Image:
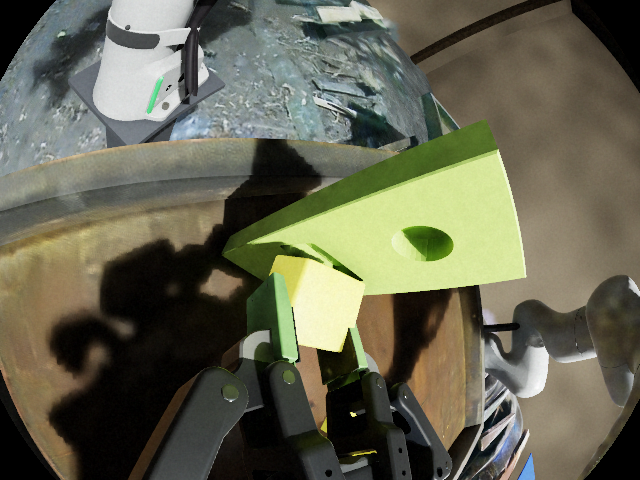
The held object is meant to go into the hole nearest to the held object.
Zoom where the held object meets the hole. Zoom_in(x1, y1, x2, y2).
zoom_in(260, 180, 470, 390)
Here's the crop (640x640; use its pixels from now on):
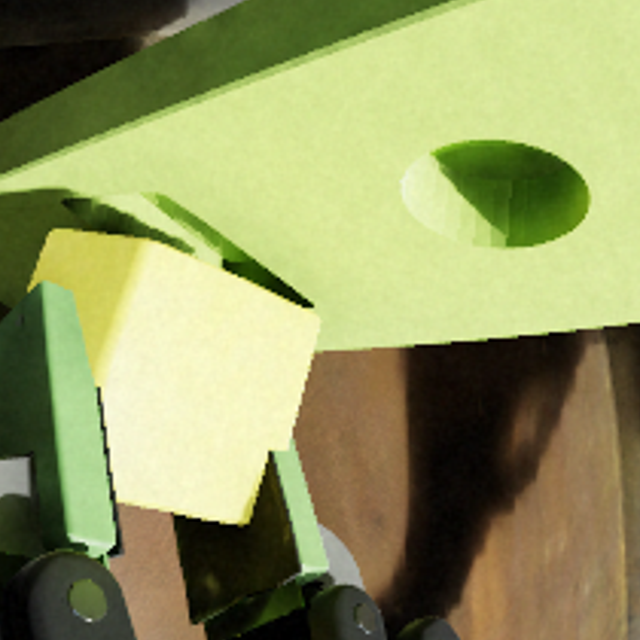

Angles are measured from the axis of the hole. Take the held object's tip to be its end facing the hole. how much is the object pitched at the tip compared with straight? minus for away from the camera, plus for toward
+12°

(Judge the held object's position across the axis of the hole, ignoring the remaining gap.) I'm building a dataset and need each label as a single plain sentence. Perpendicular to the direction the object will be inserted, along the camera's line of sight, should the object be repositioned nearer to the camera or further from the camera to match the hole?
It should be repositioned further from the camera.

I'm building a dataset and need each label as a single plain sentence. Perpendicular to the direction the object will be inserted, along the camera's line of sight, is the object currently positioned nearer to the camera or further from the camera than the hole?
It is positioned nearer to the camera.

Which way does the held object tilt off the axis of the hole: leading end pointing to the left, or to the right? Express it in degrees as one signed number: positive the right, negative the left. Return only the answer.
-3

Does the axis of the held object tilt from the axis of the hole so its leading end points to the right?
No

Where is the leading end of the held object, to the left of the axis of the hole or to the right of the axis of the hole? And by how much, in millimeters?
0.8 mm right

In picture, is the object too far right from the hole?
Yes

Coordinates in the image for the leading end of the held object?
(189, 271)

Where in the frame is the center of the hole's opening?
(189, 256)

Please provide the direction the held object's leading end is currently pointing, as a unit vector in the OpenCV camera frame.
[0.27, -0.92, 0.30]

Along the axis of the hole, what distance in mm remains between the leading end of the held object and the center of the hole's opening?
5.2 mm

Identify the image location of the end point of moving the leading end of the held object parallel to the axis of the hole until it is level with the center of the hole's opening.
(199, 241)

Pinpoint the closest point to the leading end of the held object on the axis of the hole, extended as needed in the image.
(179, 286)
